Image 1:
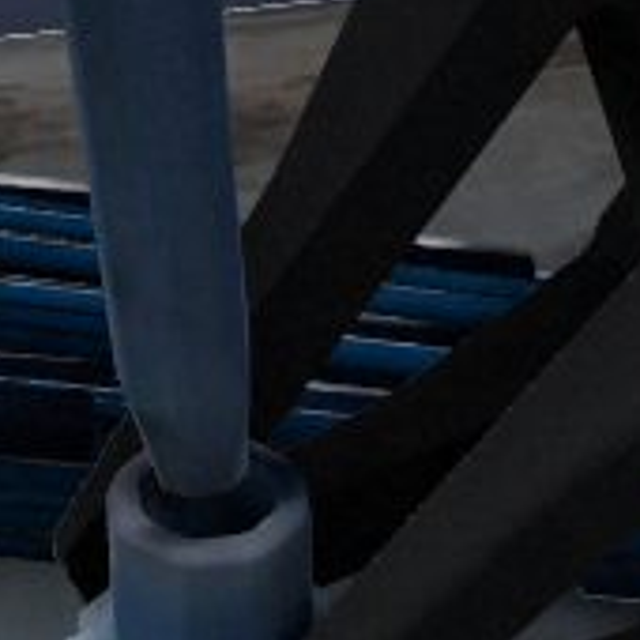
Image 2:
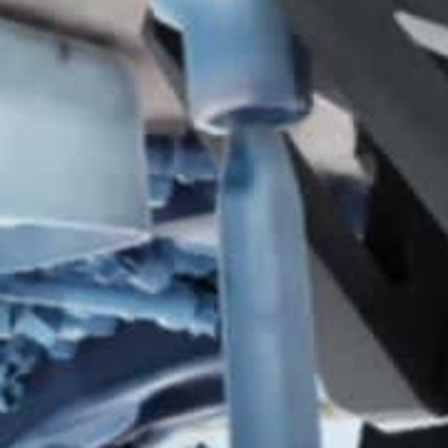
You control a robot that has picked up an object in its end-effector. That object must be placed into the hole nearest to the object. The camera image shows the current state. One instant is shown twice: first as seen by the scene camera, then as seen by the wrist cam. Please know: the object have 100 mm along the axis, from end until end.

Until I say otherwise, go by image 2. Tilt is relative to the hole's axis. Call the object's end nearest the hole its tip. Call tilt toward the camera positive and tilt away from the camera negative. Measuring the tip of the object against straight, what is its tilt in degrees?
-4°

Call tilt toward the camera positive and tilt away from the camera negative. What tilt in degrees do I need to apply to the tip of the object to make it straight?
+4°

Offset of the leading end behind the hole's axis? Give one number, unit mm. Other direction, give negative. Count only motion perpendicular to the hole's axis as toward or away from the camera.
-0.5

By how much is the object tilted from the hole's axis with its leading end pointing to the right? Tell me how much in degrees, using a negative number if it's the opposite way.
+1

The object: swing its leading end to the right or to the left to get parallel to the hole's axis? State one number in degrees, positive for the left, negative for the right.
+1

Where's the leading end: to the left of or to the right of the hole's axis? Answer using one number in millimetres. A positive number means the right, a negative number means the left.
0.0

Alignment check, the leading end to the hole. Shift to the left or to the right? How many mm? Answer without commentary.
0.0 mm

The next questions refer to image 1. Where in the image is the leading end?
(201, 468)

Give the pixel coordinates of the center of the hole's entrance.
(208, 493)

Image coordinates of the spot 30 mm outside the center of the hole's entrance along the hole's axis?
(198, 122)

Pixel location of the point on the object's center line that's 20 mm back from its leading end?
(174, 228)

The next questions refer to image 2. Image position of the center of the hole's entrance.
(252, 118)

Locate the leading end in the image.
(253, 134)

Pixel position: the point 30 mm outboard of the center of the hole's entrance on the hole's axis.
(276, 364)

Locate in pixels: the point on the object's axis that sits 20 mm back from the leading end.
(265, 297)

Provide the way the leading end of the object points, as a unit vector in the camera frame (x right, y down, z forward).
[-0.07, -0.97, 0.21]

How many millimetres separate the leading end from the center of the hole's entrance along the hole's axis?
2.2 mm

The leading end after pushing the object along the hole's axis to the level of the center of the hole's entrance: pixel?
(252, 117)

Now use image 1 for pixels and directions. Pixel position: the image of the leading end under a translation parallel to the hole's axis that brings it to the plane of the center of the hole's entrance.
(202, 492)
